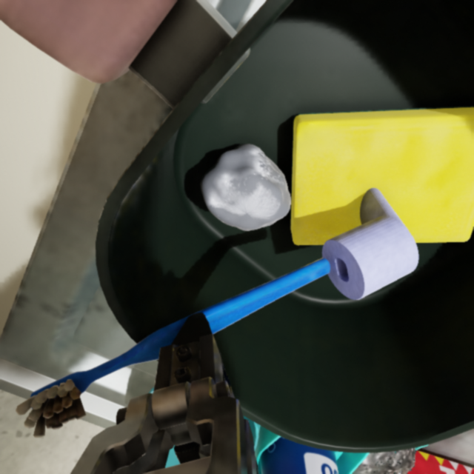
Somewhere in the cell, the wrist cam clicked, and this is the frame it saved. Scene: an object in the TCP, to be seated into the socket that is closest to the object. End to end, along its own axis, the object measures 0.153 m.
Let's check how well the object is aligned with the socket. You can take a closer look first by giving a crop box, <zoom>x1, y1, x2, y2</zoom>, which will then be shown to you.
<zoom>260, 210, 370, 320</zoom>
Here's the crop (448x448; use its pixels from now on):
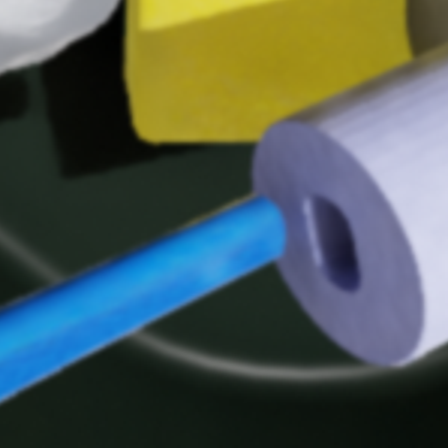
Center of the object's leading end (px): [276, 220]
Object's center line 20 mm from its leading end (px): [149, 282]
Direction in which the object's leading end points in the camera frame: [0.88, -0.37, 0.29]
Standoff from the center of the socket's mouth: 3 mm
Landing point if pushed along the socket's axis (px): [293, 212]

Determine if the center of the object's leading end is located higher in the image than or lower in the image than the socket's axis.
Higher

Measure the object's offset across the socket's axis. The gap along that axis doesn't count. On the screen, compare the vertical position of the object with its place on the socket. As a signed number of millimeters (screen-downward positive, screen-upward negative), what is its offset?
-6 mm

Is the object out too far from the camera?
Yes

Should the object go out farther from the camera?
No

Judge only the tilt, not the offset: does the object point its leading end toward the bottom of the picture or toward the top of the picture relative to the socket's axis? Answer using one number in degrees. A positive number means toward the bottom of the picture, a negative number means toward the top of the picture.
-1

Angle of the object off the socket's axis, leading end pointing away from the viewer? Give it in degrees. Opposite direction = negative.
1
